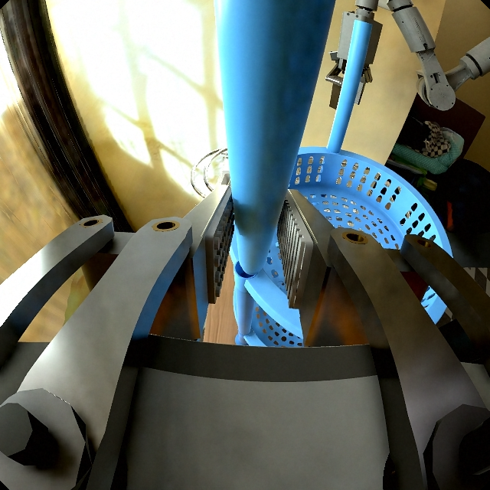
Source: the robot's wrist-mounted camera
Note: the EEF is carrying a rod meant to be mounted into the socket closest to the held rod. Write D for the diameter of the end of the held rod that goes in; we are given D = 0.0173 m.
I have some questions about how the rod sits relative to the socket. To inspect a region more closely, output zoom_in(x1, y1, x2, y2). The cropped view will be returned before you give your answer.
zoom_in(200, 210, 300, 310)
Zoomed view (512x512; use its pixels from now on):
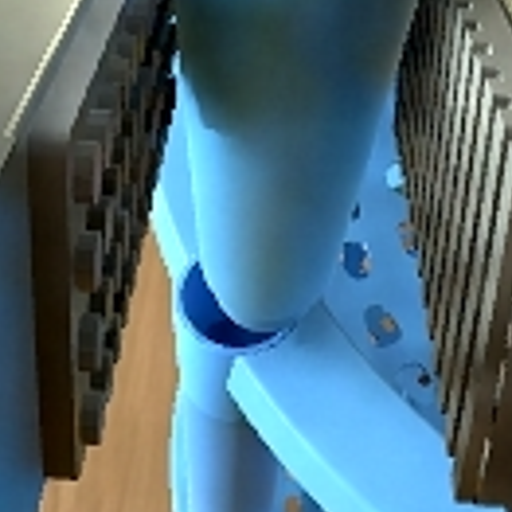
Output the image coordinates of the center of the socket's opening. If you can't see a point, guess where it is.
(238, 296)
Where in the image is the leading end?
(265, 283)
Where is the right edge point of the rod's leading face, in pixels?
(316, 286)
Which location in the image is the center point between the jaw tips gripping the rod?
(292, 18)
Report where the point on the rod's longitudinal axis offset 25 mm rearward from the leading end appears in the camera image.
(269, 241)
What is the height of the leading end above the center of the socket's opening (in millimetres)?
4.4 mm
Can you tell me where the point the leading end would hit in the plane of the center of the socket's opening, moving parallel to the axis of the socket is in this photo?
(264, 296)
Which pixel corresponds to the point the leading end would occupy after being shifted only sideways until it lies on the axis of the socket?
(238, 283)
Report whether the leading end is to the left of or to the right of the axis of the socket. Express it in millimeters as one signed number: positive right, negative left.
4.5
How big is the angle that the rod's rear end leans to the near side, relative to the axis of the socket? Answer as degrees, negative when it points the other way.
15
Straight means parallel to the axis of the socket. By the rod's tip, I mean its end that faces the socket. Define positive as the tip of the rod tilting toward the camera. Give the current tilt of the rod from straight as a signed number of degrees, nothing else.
-15
